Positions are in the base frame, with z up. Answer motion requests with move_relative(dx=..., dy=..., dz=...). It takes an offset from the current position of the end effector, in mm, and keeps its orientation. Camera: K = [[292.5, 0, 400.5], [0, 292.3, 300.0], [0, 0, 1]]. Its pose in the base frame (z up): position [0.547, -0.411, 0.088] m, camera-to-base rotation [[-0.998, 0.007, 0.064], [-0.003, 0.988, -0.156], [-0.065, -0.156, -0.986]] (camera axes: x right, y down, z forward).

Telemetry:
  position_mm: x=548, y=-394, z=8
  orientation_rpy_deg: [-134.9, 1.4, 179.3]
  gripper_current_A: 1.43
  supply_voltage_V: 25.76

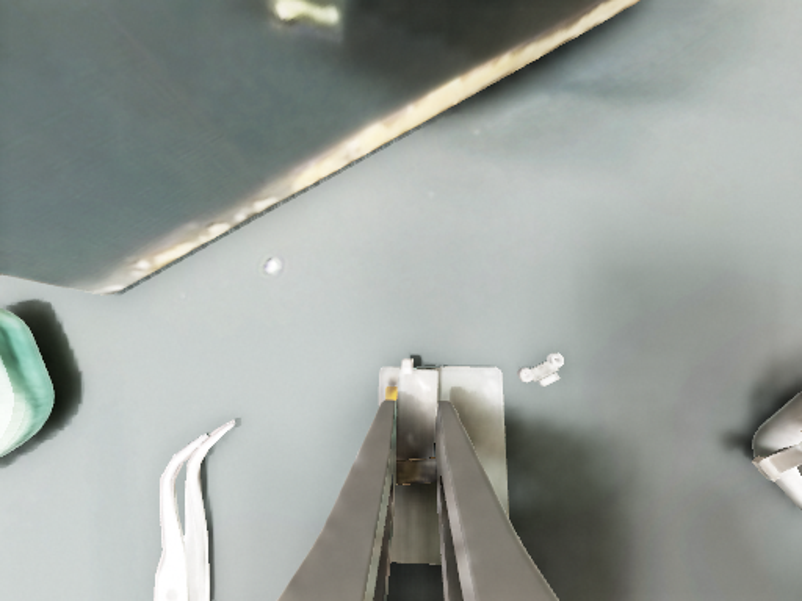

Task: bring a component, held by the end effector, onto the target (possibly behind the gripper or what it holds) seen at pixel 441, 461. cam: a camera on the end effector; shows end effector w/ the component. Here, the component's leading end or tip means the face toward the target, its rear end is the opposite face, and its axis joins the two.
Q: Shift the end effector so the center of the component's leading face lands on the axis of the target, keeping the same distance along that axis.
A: move_relative(dx=-7, dy=10, dz=0)
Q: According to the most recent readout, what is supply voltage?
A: 25.76 V
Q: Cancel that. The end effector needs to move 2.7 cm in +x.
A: move_relative(dx=27, dy=0, dz=0)
